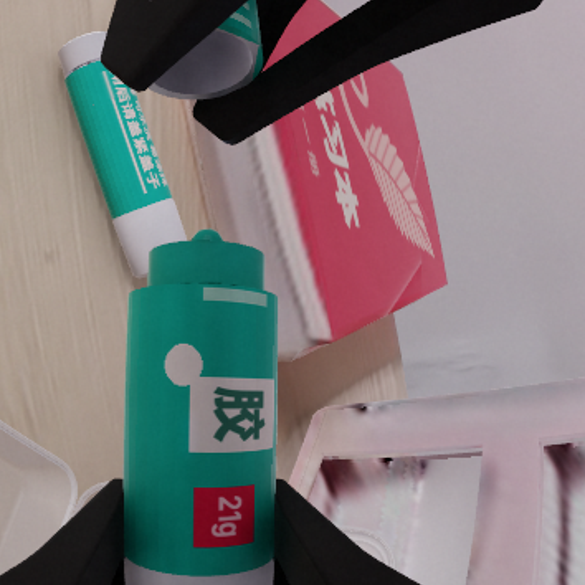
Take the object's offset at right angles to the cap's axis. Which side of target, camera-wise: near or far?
Far.
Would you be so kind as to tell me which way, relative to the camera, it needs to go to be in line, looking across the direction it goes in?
Toward the camera
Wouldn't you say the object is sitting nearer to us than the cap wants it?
No
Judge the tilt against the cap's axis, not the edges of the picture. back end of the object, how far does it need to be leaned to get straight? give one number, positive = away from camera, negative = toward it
-3°
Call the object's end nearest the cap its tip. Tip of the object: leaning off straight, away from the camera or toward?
Toward
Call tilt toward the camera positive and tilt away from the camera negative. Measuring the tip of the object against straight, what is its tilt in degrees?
+3°
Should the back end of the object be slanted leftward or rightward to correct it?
It should be slanted rightward.
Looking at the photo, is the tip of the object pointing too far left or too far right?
It's pointing too far right.
